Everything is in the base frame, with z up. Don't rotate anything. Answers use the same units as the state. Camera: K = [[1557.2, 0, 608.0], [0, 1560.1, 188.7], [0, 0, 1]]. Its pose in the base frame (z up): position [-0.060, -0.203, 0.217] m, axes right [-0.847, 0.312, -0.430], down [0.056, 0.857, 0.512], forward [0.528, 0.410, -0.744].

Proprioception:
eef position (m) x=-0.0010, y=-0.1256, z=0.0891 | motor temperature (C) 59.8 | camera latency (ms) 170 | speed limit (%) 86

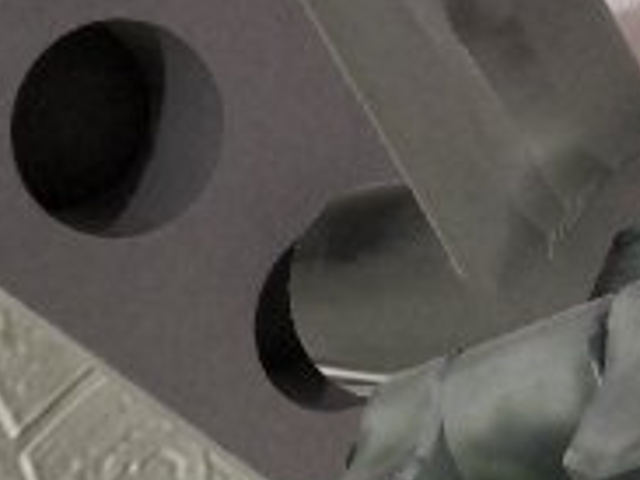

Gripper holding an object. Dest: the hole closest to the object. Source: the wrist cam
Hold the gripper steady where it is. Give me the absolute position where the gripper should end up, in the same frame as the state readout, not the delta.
x=-0.0010, y=-0.1256, z=0.0891

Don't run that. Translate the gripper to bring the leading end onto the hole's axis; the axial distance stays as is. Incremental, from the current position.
x=-0.0020, y=0.0158, z=-0.0052
